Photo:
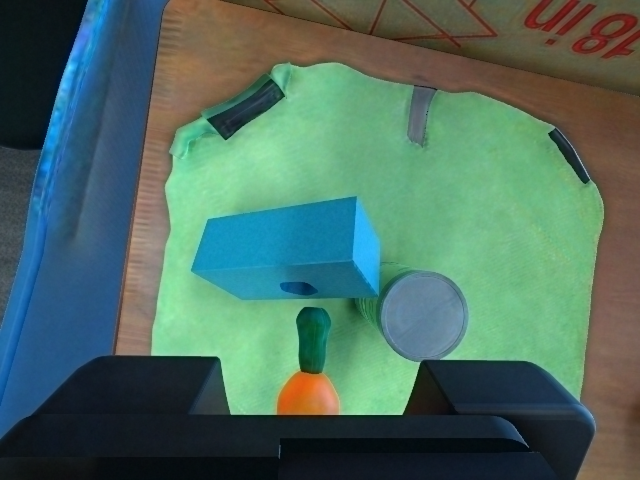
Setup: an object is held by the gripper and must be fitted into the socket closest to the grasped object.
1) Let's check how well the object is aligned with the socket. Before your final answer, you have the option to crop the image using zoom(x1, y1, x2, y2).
zoom(180, 220, 380, 420)
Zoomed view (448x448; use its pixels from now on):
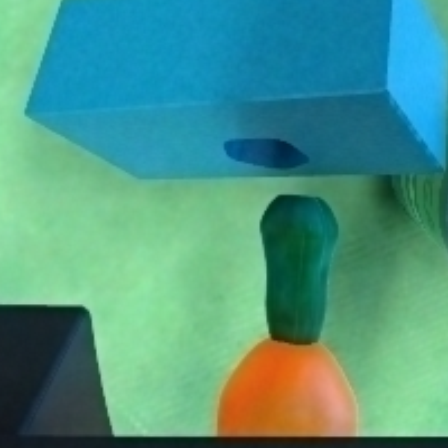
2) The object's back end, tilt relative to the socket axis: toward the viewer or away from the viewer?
Away
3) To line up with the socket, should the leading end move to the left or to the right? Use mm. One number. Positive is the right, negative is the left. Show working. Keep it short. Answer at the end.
Leading end at (299, 194), socket at (266, 153)
Gap along the axis ≈ 5.7 mm
Pushed straight in, it lands at (303, 169)
Its miss has a component of 38.7 px to the right
Scale that way ≈ 4.54 px/mm
Offset = 38.7 / 4.54 = 8.5 mm
=> -8.5
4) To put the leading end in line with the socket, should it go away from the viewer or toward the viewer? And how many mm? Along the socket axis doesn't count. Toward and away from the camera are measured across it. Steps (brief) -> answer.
Leading end at (299, 194), socket at (266, 153)
Gap along the axis ≈ 5.7 mm
Pushed straight in, it lands at (303, 169)
Its miss has a component of 11.1 px away from the viewer
Scale that way ≈ 1.46 px/mm
Offset = 11.1 / 1.46 = 7.6 mm
=> 7.6 mm toward
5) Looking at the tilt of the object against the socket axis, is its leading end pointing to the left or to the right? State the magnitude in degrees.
5° left
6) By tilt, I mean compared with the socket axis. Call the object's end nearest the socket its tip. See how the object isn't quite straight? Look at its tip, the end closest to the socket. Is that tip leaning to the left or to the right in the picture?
Left
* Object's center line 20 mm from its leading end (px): (294, 289)
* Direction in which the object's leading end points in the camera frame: [0.05, -0.97, 0.22]
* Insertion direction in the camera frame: [0.11, -0.87, 0.47]
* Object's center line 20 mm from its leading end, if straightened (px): (288, 288)
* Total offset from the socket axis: 11.4 mm
